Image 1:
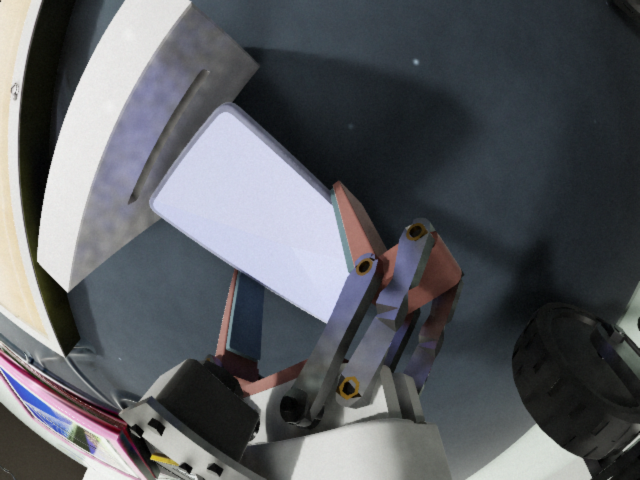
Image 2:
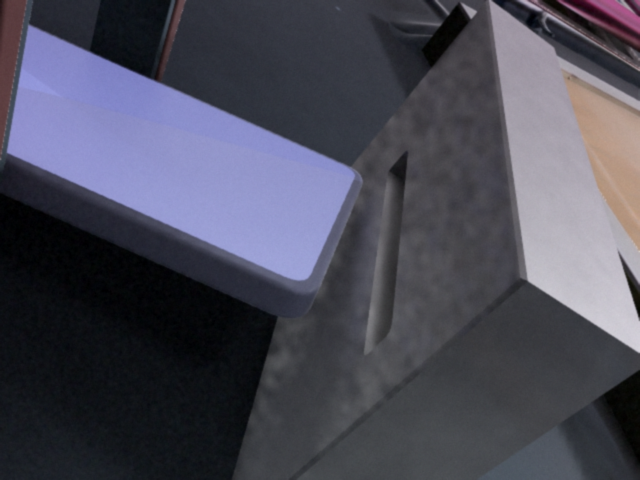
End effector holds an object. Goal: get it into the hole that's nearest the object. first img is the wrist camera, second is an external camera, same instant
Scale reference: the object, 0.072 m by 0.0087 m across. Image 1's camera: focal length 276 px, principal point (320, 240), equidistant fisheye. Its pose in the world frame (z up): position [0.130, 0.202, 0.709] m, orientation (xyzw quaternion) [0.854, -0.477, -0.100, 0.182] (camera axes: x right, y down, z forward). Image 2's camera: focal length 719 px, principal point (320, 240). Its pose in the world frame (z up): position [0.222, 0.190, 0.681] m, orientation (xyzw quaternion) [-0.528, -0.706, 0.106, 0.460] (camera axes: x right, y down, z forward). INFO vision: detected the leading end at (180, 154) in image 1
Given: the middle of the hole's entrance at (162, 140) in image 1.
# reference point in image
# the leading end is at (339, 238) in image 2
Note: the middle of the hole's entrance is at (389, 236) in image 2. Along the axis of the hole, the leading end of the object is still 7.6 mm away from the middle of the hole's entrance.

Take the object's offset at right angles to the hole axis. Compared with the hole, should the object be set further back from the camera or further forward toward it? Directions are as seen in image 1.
Further forward
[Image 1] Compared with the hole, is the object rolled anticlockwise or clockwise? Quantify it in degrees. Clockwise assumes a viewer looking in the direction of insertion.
anticlockwise, 7°
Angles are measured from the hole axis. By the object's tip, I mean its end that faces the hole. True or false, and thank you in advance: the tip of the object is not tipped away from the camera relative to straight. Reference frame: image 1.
True
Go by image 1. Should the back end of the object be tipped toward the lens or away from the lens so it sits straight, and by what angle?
Toward the lens, 15°
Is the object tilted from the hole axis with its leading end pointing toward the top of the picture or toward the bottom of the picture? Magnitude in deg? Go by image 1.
up, 1°
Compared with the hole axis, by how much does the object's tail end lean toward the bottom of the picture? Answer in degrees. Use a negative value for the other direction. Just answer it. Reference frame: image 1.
+1
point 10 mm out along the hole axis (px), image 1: (177, 152)
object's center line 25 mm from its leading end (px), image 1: (218, 185)
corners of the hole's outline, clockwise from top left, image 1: (202, 68), (210, 72), (136, 200), (126, 205)
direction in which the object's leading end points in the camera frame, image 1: [-0.66, -0.55, -0.51]
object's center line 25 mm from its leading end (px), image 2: (247, 196)
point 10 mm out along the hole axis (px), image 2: (354, 214)
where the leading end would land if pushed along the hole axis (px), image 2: (365, 253)
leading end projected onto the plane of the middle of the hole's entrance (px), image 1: (169, 146)
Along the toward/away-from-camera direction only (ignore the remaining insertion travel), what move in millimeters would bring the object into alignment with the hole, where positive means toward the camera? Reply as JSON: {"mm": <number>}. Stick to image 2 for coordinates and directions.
{"mm": 9}
